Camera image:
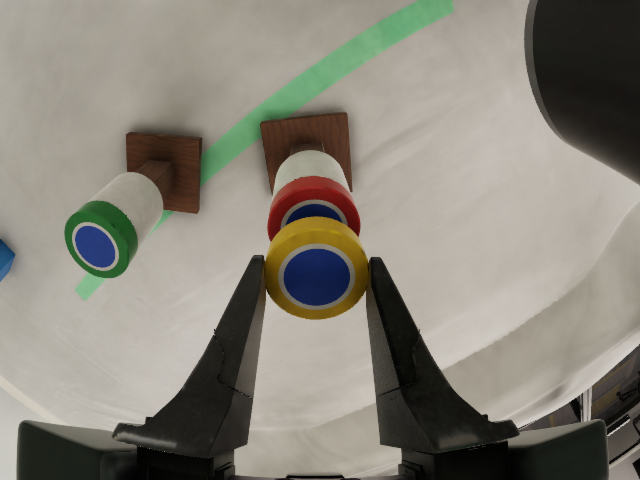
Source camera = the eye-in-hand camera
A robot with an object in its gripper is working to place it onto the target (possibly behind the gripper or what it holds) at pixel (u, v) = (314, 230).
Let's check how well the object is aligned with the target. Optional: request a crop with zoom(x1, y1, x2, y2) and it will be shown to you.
zoom(200, 160, 400, 360)
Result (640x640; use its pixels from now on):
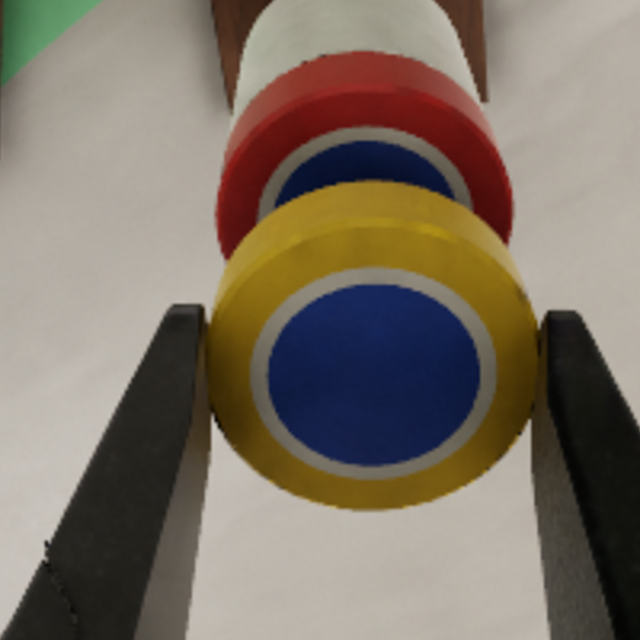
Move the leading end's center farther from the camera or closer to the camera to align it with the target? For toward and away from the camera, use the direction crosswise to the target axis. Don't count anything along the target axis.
closer
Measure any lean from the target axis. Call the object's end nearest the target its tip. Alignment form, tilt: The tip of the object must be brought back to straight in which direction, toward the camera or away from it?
The tip must be brought back 7° toward the camera.
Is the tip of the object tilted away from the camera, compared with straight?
Yes
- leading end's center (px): [371, 327]
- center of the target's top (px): [365, 225]
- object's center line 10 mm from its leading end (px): [373, 366]
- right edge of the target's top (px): [516, 213]
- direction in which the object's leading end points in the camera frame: [-0.04, -0.41, 0.91]
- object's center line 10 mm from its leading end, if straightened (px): [374, 375]
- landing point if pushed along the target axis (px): [366, 273]
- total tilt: 7 degrees
